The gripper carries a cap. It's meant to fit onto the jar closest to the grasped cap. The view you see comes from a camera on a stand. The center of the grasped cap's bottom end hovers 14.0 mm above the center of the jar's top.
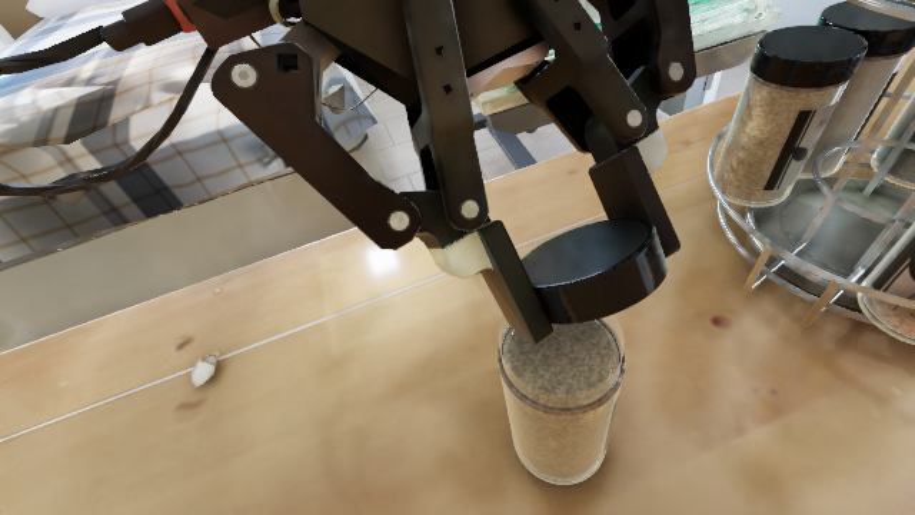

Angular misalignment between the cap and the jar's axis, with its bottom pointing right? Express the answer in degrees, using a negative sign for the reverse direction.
+22
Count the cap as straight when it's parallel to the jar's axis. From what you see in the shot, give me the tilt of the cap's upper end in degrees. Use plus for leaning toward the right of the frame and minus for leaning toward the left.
-22°
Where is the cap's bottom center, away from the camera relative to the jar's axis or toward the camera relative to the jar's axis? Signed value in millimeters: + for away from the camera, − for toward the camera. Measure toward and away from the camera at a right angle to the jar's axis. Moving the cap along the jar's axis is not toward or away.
+11.5
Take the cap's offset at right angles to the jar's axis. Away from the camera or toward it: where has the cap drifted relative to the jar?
Away from it
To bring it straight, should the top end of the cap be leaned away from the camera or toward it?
Lean it 24 degrees toward the camera.
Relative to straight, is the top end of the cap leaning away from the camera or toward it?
It leans 24 degrees away from the camera.
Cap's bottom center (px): (592, 283)
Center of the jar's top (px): (559, 335)
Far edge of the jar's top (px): (563, 288)
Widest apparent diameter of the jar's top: 126 px
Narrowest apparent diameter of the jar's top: 105 px
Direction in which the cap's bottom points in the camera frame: [0.42, 0.87, 0.26]
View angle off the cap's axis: 64°
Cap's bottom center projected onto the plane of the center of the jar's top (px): (589, 310)
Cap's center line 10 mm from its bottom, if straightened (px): (594, 262)
